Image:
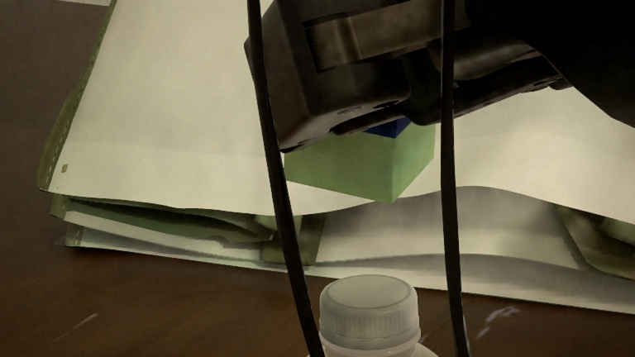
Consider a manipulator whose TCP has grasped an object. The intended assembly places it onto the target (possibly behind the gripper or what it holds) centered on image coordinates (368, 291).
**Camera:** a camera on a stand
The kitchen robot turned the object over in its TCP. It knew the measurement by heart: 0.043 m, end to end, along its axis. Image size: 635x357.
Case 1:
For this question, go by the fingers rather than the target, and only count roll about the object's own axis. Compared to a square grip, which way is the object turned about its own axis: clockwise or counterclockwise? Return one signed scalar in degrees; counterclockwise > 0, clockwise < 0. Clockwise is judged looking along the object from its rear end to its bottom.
+33
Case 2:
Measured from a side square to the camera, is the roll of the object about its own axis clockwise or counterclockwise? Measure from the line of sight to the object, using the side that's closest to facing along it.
clockwise
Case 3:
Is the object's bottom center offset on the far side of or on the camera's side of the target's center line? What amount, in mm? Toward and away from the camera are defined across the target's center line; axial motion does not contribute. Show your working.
Bottom at [359, 169], target at [368, 291]
Gap along the axis ≈ 37.4 mm
Pushed straight on, it lands at [363, 293]
Its miss has a component of 2.4 px towards the camera
Scale that way ≈ 1.43 px/mm
Offset = 2.4 / 1.43 = 1.7 mm
Answer: camera's side, 1.7 mm
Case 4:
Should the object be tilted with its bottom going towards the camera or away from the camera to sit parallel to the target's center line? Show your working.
If it were straight, the object would be seen about 70° from end-on
It's seen about 64° from end-on
Its rear end leans 70 - 64 = 6° towards the camera, so its bottom points away from the camera
Answer: towards
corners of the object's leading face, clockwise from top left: [282, 180], [330, 136], [434, 158], [391, 205]
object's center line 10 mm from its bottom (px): [361, 136]
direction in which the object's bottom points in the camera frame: [-0.03, 0.90, 0.44]
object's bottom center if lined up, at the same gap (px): [364, 167]
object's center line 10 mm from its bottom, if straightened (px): [358, 135]
